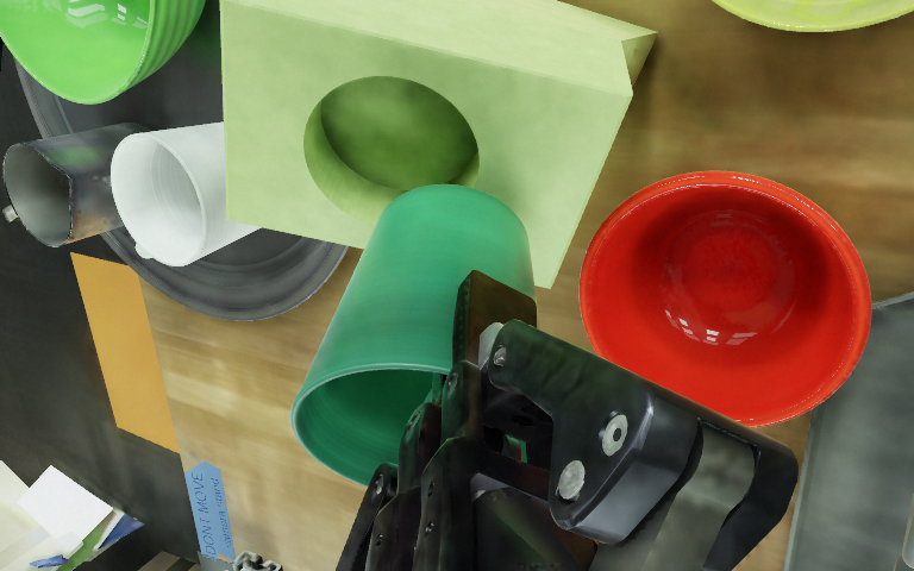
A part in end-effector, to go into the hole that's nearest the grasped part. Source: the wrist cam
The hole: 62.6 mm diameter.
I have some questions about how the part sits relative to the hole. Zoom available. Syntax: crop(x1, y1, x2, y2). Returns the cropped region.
crop(180, 0, 650, 470)
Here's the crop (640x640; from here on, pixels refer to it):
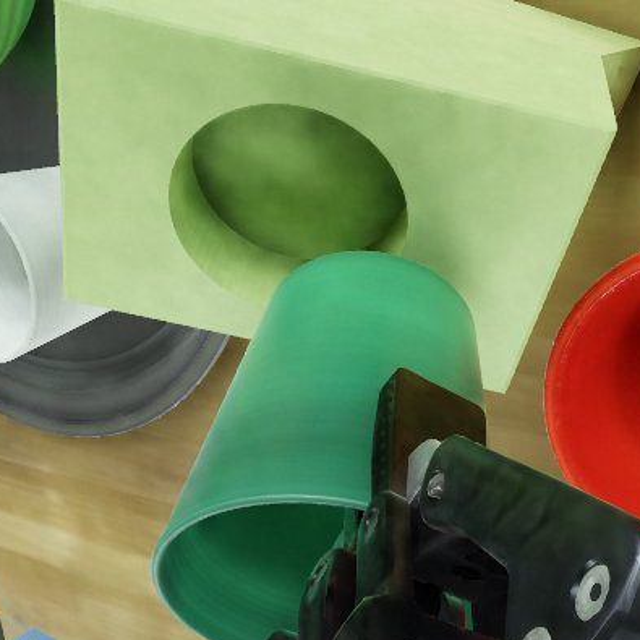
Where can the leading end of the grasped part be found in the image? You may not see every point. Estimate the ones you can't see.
(371, 328)
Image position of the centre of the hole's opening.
(288, 217)
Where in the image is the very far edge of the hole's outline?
(273, 309)
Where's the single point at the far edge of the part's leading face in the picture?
(353, 394)
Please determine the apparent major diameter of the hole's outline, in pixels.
244
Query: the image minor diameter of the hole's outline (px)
202
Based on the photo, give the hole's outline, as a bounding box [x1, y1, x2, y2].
[168, 103, 408, 312]
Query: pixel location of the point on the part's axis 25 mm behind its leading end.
(360, 397)
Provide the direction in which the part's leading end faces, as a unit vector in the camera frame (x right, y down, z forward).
[0.10, -0.74, 0.66]
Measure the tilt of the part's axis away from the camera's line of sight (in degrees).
45
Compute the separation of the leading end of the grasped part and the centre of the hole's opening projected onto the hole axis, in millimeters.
11.9
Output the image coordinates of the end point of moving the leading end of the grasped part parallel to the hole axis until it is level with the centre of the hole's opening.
(374, 301)
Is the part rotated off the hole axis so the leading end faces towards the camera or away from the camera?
Towards
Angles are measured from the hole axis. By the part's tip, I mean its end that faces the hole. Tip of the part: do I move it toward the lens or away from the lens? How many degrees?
Away from the lens, 5°
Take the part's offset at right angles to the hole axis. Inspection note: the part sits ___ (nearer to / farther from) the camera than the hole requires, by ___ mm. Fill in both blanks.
Farther from, 21.1 mm
